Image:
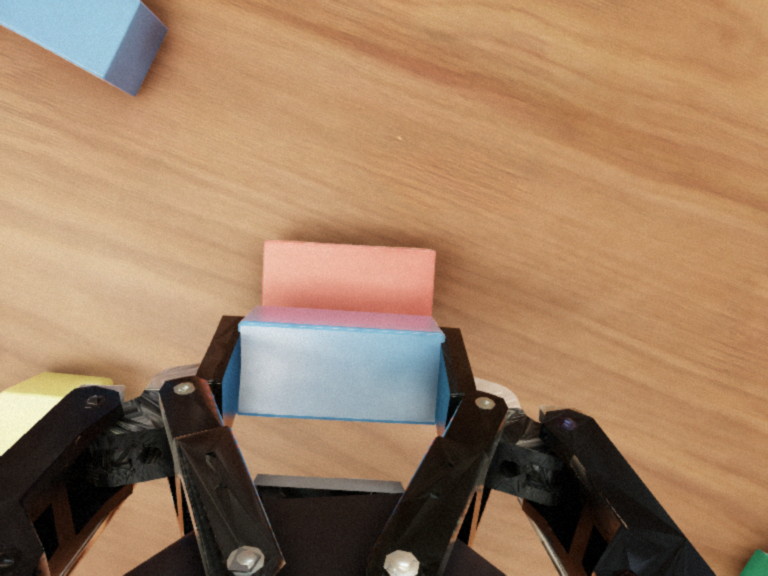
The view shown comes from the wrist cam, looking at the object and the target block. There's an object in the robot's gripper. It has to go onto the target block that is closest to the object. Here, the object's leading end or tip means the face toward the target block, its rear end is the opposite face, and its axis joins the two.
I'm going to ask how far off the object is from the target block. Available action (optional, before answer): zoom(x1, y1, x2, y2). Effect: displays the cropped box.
zoom(110, 180, 490, 560)
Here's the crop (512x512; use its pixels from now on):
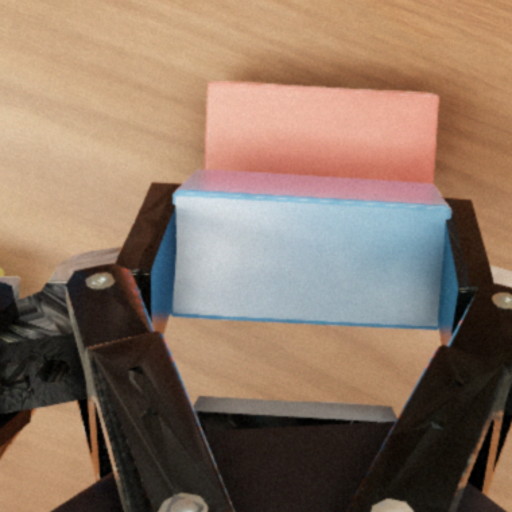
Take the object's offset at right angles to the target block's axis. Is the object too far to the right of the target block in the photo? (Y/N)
N
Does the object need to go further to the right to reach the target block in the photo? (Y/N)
Y
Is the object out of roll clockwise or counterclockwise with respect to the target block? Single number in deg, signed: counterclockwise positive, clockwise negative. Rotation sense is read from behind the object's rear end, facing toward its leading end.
-0.9
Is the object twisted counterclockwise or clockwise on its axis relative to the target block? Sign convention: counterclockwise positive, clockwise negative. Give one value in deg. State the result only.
-0.9
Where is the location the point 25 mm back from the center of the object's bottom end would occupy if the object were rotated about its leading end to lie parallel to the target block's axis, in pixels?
[307, 253]
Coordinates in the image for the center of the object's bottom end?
[312, 231]
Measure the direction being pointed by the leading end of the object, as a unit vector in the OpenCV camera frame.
[-0.05, -0.12, 0.99]
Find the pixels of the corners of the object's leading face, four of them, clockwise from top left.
[193, 167], [436, 182], [428, 292], [188, 279]
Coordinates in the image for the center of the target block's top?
[320, 144]
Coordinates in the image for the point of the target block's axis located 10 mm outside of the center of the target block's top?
[318, 147]
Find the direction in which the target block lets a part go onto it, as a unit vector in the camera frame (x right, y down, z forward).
[-0.02, -0.09, 1.00]
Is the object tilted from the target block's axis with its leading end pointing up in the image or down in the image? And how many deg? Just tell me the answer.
Up, 1.7°
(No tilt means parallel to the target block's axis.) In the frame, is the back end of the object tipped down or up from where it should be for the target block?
down
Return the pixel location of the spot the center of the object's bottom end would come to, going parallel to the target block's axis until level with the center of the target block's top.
[314, 223]
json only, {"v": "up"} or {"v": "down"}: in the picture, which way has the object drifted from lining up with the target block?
{"v": "down"}
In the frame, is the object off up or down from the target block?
down
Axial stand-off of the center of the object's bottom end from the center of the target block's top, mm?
Hard to tell from nearly end-on: probably 0 to 16 mm. A look from the side would help.
